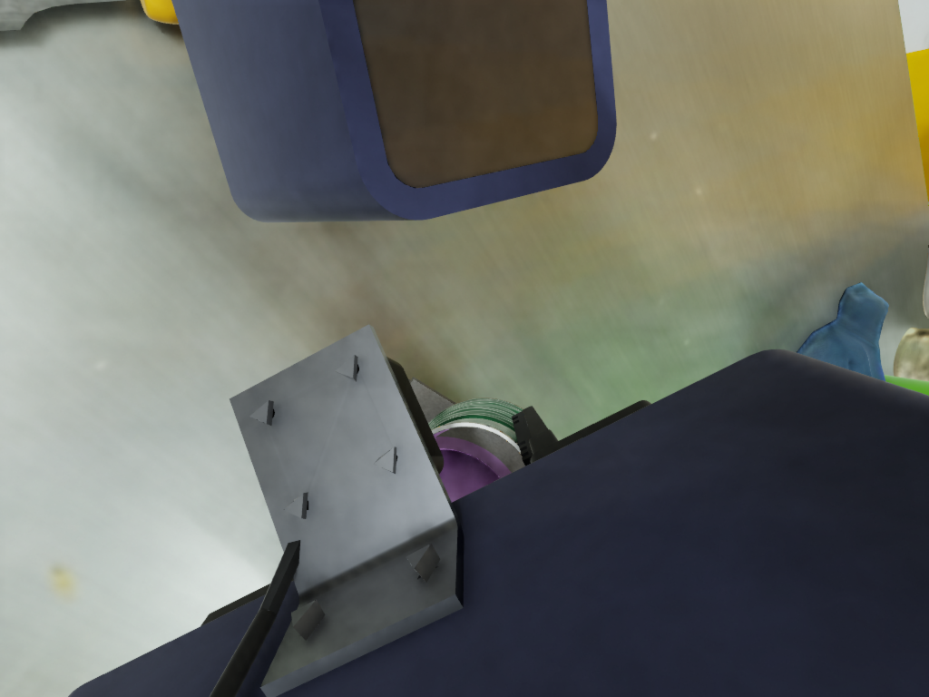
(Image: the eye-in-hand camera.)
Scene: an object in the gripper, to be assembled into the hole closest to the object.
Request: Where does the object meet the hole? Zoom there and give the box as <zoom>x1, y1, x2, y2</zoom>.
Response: <zoom>170, 197, 670, 697</zoom>
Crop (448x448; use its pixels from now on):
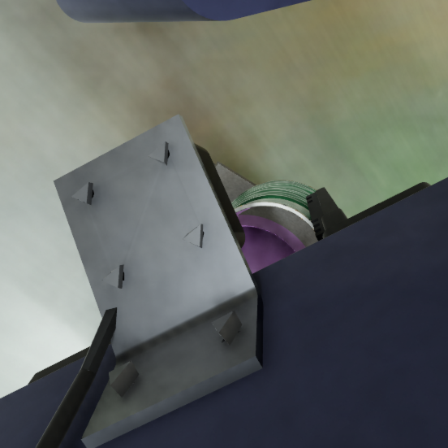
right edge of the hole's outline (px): (311, 295)
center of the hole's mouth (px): (242, 295)
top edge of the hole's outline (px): (243, 225)

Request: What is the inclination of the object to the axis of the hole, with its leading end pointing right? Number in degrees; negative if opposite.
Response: +6.1

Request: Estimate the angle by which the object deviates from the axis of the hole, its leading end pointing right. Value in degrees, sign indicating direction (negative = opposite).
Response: +6.1
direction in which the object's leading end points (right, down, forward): [0.14, 0.10, 0.99]
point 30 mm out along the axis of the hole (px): (236, 303)

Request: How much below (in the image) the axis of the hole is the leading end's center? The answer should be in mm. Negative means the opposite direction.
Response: -19.9

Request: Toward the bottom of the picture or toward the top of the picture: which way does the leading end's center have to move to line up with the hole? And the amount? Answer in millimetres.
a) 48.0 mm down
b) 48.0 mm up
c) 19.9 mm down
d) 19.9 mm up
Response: c

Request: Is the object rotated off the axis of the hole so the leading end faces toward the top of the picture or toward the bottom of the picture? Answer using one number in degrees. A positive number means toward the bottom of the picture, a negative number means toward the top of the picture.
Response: -5.9

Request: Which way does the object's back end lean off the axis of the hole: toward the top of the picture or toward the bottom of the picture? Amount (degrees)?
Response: down, 5.9°
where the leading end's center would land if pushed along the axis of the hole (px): (282, 248)

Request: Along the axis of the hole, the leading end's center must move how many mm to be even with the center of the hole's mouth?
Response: Hard to tell from nearly end-on: probably 0 to 19 mm. A look from the side would help.
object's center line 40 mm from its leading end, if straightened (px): (283, 250)
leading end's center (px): (282, 248)
